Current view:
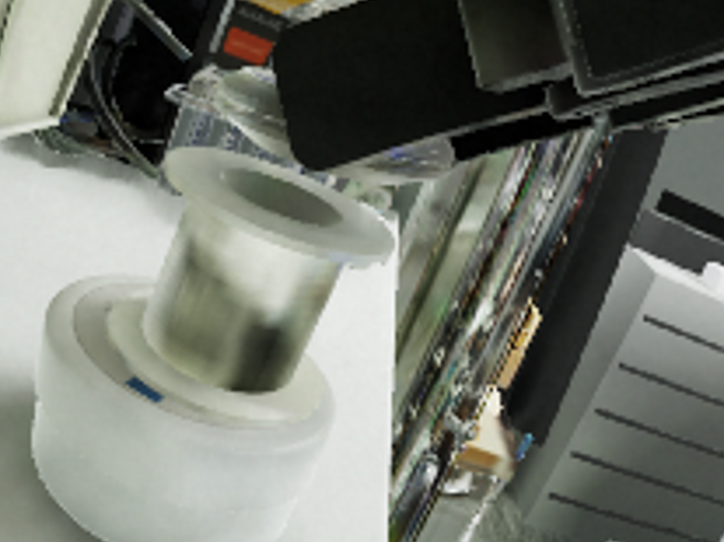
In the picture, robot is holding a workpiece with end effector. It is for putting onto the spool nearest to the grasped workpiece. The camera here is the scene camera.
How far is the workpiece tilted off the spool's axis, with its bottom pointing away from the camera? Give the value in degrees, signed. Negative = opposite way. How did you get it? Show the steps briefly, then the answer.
If it were straight, the workpiece would be seen about 80° from end-on
It's seen about 80° from end-on
Its upper end leans 80 - 80 = 0°
=> 0

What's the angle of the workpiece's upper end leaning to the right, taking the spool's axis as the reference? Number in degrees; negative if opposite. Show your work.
Bottom at (324, 158)
10 mm back along its center line: (341, 104)
If it were straight, that would be at (345, 105)
The difference has a component of 4.1 px to the left
At about 5.75 px/mm, that's 4.1 / 5.75 = 0.7 mm
Its upper end leans asin(0.7 / 10) = 4° that way, so its bottom points to the right
=> -4

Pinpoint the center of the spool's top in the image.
(280, 194)

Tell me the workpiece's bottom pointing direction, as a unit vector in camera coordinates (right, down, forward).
[-0.31, 0.92, 0.23]

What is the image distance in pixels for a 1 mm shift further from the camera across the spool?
1.4

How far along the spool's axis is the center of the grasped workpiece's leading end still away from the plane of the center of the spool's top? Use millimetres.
7.7 mm

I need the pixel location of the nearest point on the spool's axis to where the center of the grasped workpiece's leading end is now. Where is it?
(296, 153)

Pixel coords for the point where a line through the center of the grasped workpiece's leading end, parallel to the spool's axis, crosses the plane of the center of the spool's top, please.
(309, 198)
